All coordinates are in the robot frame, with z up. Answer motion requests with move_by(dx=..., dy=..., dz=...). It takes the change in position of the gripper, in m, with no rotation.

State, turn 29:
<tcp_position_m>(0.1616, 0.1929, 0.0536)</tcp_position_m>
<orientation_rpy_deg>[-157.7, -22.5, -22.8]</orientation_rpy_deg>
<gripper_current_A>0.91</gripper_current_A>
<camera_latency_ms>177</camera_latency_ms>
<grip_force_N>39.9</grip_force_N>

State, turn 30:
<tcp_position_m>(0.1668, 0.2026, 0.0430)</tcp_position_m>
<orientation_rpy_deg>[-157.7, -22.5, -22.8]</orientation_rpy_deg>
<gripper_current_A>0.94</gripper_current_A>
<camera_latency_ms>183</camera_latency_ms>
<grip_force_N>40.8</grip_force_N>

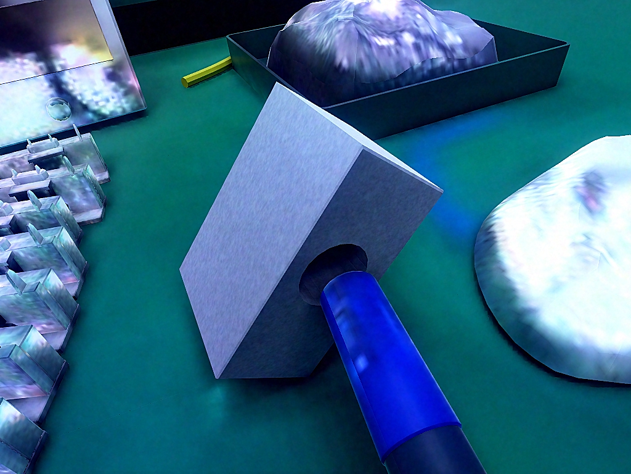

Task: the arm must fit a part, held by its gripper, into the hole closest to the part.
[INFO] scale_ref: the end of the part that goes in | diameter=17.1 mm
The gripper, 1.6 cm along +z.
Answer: move_by(dx=0.0000, dy=0.0000, dz=0.0160)
